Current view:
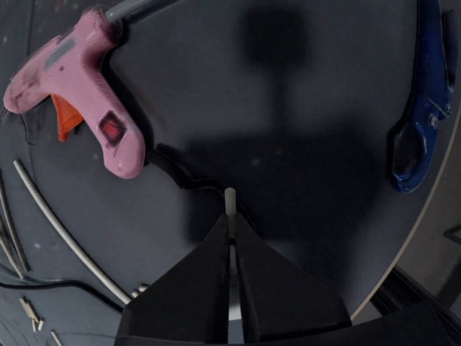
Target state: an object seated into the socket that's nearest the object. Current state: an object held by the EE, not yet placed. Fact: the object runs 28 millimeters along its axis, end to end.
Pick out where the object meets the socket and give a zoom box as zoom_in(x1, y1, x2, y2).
zoom_in(180, 180, 300, 300)
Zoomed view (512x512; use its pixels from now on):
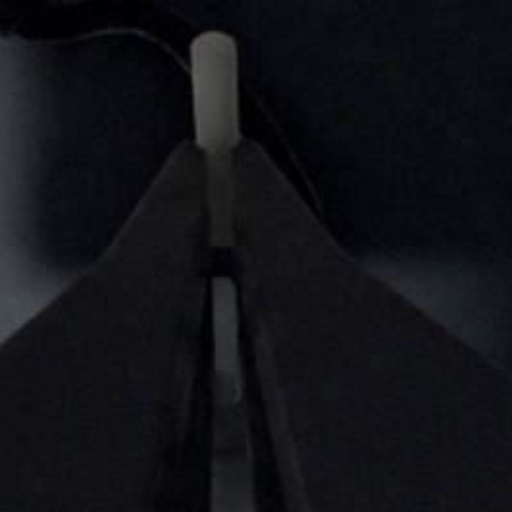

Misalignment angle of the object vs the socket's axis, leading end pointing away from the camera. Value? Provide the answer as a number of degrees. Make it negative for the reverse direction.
+20

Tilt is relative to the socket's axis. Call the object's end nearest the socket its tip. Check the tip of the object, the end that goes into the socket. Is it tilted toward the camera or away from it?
Away from it

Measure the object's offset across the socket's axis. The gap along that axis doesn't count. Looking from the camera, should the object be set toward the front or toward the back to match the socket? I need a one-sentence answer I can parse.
It should be set toward the front.

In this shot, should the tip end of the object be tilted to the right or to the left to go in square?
It should be tilted to the left.

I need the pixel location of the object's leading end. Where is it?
x=221, y=237

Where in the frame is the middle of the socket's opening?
x=206, y=388

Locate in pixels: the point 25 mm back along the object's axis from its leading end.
x=214, y=65

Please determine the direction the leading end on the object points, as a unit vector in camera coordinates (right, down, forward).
[0.04, 0.88, 0.47]

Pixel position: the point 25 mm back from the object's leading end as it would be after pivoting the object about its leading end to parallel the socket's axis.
x=244, y=36

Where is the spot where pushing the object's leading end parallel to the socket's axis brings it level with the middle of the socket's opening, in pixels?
x=206, y=372
